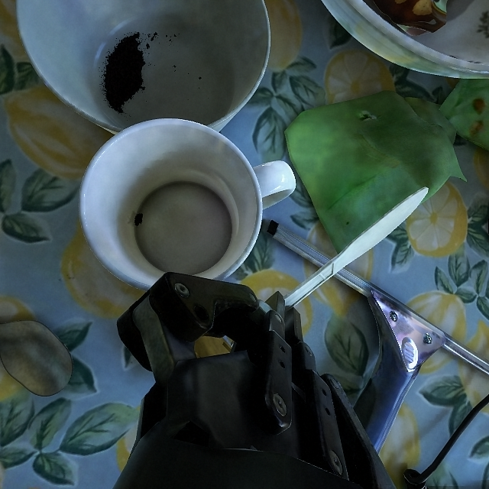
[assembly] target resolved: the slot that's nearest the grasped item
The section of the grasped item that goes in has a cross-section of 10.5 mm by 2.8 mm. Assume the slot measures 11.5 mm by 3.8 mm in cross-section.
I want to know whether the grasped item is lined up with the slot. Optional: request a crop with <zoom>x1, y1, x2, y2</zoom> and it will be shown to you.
<zoom>170, 300, 270, 400</zoom>
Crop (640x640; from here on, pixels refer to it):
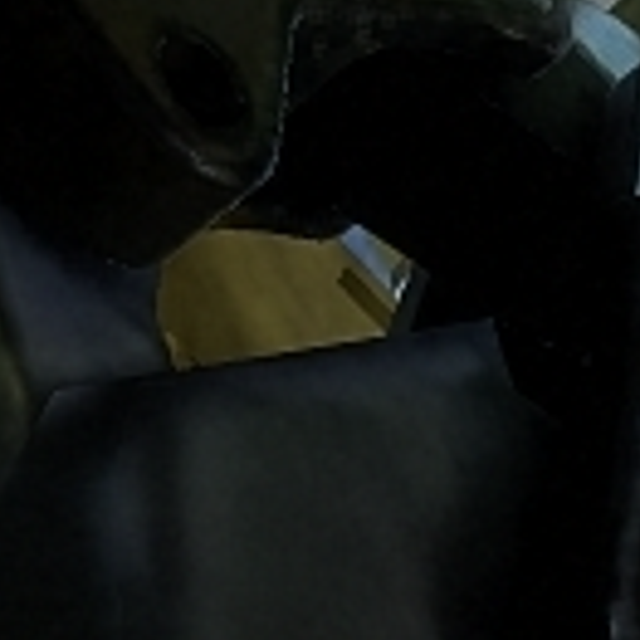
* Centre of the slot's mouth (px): (376,310)
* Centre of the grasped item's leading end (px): (396,292)
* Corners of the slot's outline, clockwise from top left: (344,263), (415,335), (409,357), (337,283)
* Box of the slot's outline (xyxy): [337, 263, 415, 357]
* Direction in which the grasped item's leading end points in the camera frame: [-0.72, 0.64, 0.25]
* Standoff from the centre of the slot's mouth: 2.2 mm
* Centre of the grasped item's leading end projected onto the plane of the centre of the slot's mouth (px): (382,303)
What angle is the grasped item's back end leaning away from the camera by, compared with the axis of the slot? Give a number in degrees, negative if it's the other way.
-0.1
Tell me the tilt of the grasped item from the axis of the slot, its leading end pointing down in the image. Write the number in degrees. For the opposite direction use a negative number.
-0.3
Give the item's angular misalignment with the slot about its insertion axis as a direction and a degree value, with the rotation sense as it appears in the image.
anticlockwise 24.8 deg
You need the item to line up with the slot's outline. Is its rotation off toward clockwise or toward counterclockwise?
It's off toward counterclockwise.
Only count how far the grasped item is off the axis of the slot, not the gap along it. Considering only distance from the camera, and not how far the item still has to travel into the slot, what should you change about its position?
Move it closer to the camera
